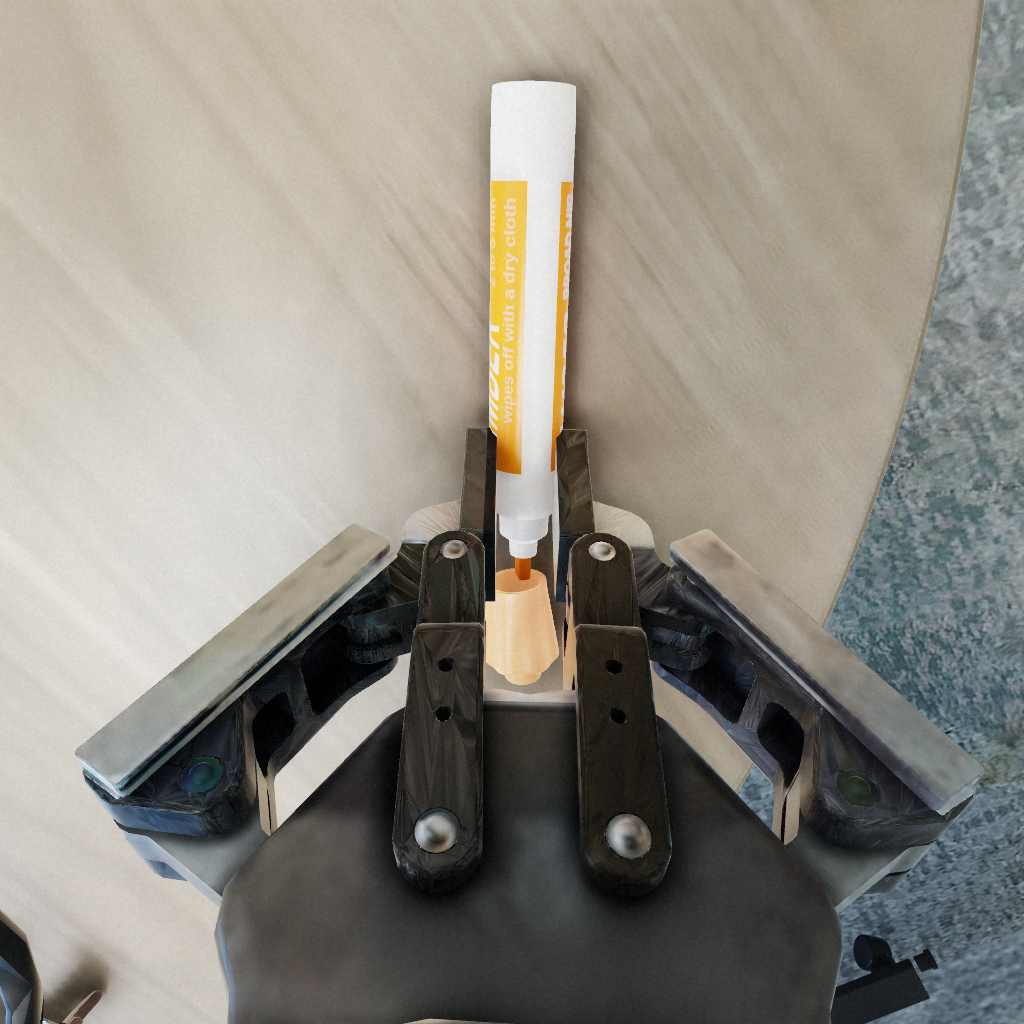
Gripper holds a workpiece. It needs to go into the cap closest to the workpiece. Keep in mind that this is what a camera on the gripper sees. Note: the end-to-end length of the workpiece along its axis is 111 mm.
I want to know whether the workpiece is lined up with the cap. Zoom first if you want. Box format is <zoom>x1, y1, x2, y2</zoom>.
<zoom>420, 470, 580, 630</zoom>
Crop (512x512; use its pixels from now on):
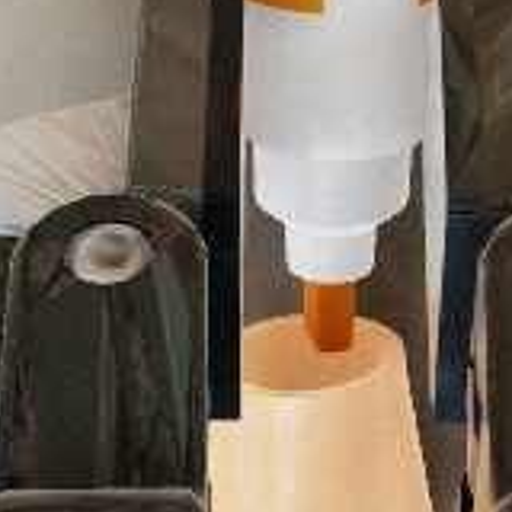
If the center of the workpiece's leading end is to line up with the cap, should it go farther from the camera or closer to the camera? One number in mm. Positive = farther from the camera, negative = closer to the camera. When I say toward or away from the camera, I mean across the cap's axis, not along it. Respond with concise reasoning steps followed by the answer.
Leading end at (328, 342), cap at (306, 353)
Gap along the axis ≈ 0.6 mm
Pushed straight in, it lands at (328, 349)
Its miss has a component of 2.3 px farther from the camera
Scale that way ≈ 5.25 px/mm
Offset = 2.3 / 5.25 = 0.4 mm
Final answer: -0.4
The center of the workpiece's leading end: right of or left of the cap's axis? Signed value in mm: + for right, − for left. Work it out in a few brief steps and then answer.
Leading end at (328, 342), cap at (306, 353)
Gap along the axis ≈ 0.6 mm
Pushed straight in, it lands at (328, 349)
Its miss has a component of 22.8 px right
Scale that way ≈ 12.39 px/mm
Offset = 22.8 / 12.39 = 1.8 mm
Final answer: 1.8
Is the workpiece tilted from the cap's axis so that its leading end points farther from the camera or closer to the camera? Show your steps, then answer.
If it were straight, the workpiece would be seen about 65° from end-on
It's seen about 62° from end-on
Its rear end leans 65 - 62 = 3° closer to the camera, so its leading end points farther from the camera
Final answer: Farther
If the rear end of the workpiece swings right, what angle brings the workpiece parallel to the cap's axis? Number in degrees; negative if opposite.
-5
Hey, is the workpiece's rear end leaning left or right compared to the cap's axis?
Right
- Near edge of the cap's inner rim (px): (308, 388)
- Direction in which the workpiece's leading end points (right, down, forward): [-0.01, 0.92, 0.39]
